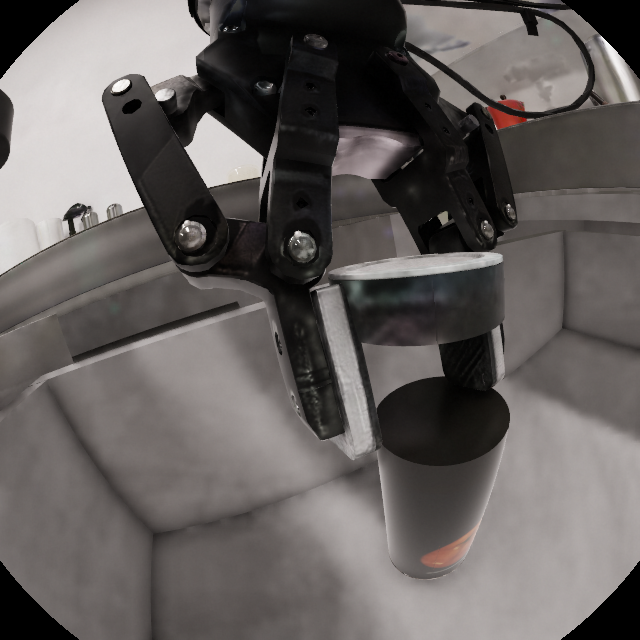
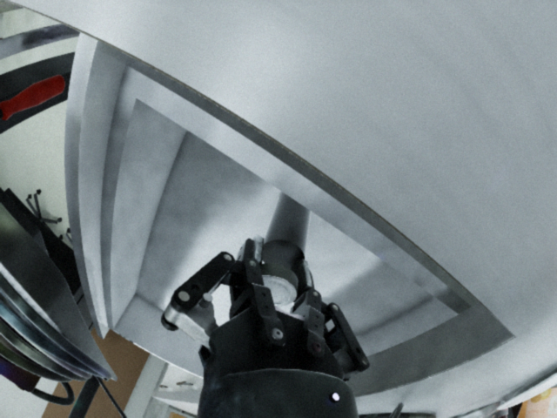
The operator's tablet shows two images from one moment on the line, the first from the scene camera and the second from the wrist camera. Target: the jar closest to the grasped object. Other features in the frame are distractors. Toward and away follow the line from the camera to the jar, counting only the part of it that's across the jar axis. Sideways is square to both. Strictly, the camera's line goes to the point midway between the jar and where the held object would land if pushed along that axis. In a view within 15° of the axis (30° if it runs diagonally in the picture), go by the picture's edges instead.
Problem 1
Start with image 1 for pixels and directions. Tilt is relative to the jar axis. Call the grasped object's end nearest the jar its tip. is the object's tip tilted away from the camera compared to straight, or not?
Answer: no
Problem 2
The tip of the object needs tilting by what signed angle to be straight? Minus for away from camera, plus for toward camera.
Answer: -4°
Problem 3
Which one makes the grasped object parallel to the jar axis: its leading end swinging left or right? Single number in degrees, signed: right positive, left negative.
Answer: +1
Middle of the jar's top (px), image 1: [441, 412]
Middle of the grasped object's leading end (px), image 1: [420, 314]
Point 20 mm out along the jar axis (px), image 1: [441, 350]
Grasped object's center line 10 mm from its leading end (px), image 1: [416, 272]
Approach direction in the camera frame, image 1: [0.21, 0.94, 0.28]
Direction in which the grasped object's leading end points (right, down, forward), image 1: [0.17, 0.96, 0.23]
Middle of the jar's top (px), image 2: [282, 256]
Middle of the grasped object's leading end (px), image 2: [272, 280]
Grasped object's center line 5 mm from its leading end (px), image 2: [271, 285]
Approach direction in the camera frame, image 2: [0.18, -0.57, 0.80]
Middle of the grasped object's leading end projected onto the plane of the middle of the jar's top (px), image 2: [279, 253]
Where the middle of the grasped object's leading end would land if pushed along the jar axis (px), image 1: [425, 416]
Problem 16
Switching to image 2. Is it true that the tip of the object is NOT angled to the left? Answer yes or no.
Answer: no
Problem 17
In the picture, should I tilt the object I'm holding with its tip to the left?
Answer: No
